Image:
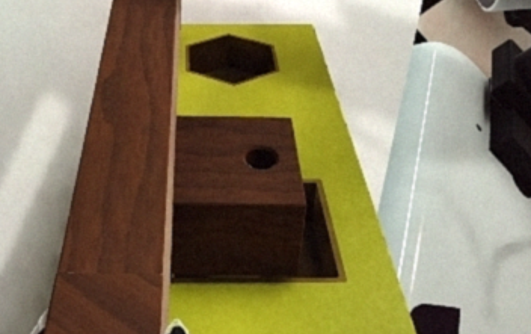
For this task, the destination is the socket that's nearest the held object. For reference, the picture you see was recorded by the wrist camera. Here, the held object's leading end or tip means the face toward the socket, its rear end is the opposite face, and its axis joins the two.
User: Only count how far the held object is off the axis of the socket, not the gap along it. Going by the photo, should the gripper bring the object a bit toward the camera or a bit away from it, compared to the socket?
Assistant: A bit away from the camera, 3.7 mm.

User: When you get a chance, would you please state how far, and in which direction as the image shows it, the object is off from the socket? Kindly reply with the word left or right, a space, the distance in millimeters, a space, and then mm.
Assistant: left 7.0 mm

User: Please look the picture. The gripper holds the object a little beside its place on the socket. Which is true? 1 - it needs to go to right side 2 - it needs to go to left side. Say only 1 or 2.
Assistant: 1

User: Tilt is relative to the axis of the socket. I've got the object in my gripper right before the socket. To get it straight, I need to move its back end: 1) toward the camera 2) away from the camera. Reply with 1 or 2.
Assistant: 2

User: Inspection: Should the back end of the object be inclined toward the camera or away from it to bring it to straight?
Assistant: The back end should be inclined 3° away from the camera.
